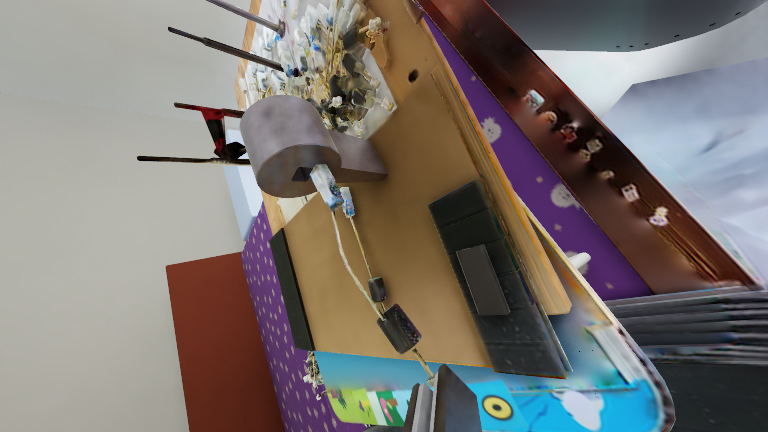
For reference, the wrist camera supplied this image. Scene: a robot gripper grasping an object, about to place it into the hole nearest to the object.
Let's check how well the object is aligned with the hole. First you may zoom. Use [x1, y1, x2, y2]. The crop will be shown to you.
[260, 140, 360, 240]
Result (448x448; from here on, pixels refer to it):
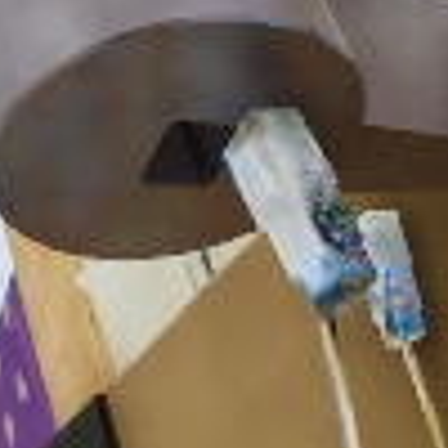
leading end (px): [258, 132]
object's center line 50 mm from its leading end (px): [423, 419]
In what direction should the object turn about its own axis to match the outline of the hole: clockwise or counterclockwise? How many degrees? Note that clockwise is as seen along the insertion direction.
clockwise, 1 degree
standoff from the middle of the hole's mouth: 1 mm
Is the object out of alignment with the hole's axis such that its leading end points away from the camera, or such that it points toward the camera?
toward
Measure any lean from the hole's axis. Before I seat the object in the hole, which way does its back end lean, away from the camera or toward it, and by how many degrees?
Away from the camera, by 2 degrees.
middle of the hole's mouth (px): [191, 155]
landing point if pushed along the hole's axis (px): [256, 129]
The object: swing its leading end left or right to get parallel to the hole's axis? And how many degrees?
right, 6 degrees
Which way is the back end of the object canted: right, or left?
It's canted right.
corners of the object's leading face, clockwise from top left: [246, 105], [300, 105], [269, 157], [216, 159]
